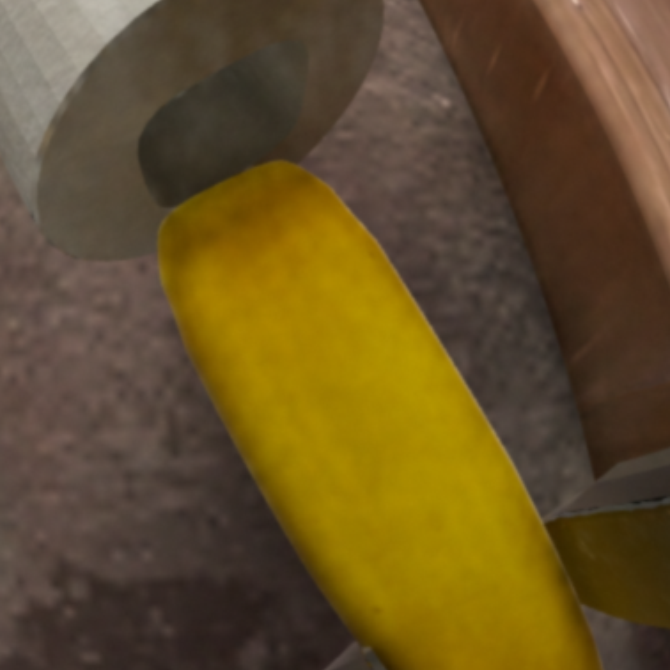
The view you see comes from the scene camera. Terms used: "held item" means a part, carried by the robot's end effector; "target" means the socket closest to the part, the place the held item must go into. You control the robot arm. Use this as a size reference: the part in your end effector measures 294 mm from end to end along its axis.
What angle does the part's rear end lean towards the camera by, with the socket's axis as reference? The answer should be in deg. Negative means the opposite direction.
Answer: -5
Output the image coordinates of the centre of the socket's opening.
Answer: (228, 130)
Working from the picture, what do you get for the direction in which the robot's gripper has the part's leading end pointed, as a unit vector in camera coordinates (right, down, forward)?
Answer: [-0.49, -0.85, 0.21]
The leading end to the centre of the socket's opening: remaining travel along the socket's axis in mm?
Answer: 9.2 mm
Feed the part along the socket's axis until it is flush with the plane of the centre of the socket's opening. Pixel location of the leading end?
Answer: (190, 160)
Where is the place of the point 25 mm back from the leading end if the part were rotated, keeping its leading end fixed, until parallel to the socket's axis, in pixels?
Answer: (321, 330)
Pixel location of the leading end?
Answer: (222, 202)
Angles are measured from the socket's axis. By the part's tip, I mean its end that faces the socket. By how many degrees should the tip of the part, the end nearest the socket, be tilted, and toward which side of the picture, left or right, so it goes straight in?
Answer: 8° to the left
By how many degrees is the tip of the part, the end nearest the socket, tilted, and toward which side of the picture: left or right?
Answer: 8° to the right
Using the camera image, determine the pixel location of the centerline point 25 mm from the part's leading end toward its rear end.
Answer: (301, 344)
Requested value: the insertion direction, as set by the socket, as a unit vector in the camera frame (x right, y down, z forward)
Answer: [-0.60, -0.75, 0.28]
